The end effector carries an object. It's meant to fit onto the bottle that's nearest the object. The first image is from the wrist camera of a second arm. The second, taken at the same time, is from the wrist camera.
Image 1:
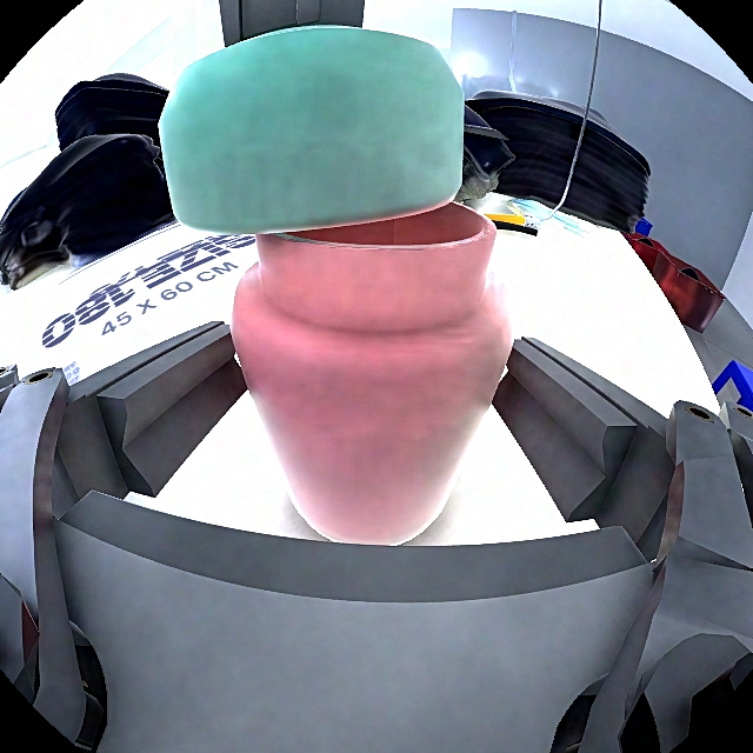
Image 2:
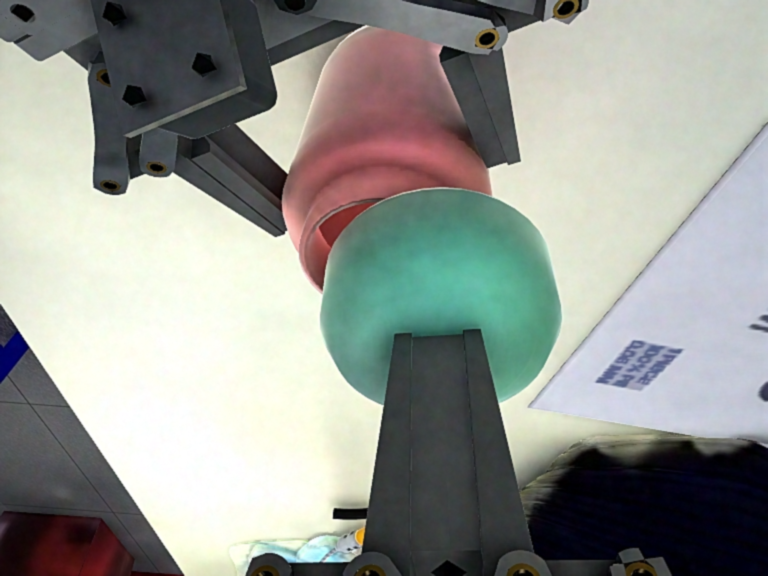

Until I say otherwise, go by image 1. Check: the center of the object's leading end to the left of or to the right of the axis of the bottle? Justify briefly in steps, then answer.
Leading end at (314, 186), bottle at (374, 208)
Gap along the axis ≈ 3.9 mm
Pushed straight on, it lands at (315, 200)
Its miss has a component of 59.7 px to the left
Scale that way ≈ 4.01 px/mm
Offset = 59.7 / 4.01 = 14.9 mm
Final answer: Left
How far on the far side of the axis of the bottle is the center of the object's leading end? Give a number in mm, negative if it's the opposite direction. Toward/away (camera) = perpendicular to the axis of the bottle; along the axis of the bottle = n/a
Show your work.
Image 1: leading end at (314, 186), bottle at (374, 208)
Image 2: leading end at (436, 276), bottle at (382, 261)
Let g be the gap along the axis, d the offset away from image 1's camera, and s the offset to the right in image 1
s ≈ -14.9 mm
In image 1 it looks 6.1 mm out along the axis: 0.97 g + 0.23 d + 0.02 s = 6.1
In image 2 it looks 18.5 mm across the axis (right is positive): 0.56 d - 0.83 s = 18.5
Solving: g = 4.0 mm, d = 11.0 mm
Final answer: 11.0
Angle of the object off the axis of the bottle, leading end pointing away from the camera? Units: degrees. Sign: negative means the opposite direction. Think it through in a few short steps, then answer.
Leading end at (314, 186)
30 mm back along its center line: (307, 76)
If it were straight, that would be at (313, 77)
The difference has a component of 1.1 px nearer to the camera
At about 0.7 px/mm, that's 1.1 / 0.7 = 1.6 mm
Its rear end leans asin(1.6 / 30) = 3° that way, so its leading end points further from the camera
Final answer: 3
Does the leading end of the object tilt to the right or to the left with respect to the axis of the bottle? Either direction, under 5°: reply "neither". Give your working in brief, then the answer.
Leading end at (314, 186)
30 mm back along its center line: (307, 76)
If it were straight, that would be at (313, 77)
The difference has a component of 5.5 px to the left
At about 4.2 px/mm, that's 5.5 / 4.2 = 1.3 mm
Its rear end leans asin(1.3 / 30) = 2° that way, so its leading end points to the right
Final answer: neither
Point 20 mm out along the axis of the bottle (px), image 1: (377, 126)
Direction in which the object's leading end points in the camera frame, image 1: [0.01, 0.69, 0.72]
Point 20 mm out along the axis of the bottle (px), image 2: (378, 305)
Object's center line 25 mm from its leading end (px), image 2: (438, 329)
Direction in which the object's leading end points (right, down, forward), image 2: [0.05, -0.67, 0.74]
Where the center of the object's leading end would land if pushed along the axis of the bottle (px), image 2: (436, 268)
